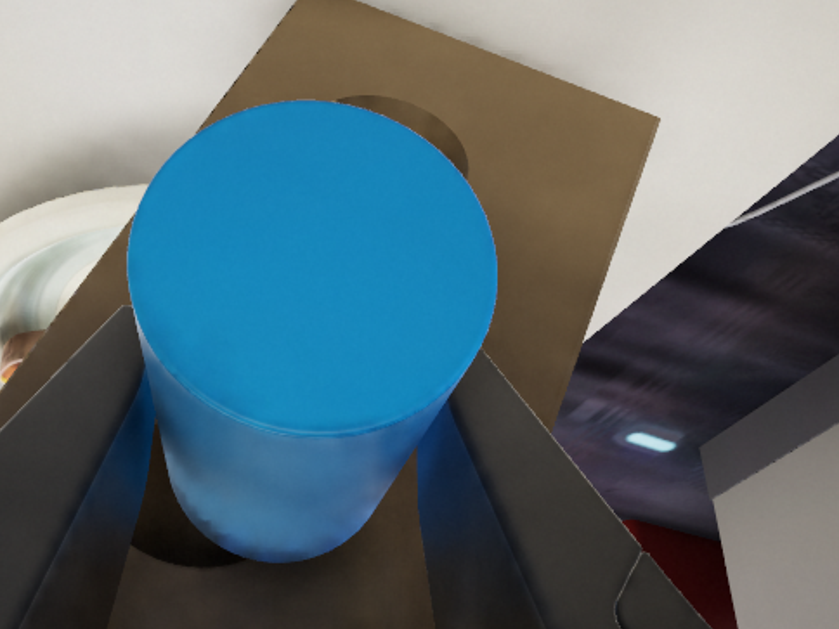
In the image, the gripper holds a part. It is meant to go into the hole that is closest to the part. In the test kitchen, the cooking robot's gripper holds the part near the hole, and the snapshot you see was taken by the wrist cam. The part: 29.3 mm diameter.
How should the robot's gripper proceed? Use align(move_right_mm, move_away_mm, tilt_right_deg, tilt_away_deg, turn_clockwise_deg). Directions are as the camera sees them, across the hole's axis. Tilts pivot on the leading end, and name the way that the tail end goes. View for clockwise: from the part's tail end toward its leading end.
align(-9.7, 0.0, 1, 14, 0)

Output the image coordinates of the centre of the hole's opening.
[204, 462]

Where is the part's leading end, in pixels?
[278, 451]

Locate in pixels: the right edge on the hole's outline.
[314, 477]

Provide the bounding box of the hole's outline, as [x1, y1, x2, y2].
[89, 369, 314, 567]

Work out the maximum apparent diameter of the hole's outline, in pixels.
225

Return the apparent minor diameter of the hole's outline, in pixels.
197

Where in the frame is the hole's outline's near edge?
[186, 566]

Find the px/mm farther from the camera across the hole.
6.5

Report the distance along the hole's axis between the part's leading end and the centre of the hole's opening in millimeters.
6 mm

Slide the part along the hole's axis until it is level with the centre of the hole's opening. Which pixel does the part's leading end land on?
[274, 471]

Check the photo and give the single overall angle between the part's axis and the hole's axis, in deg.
15
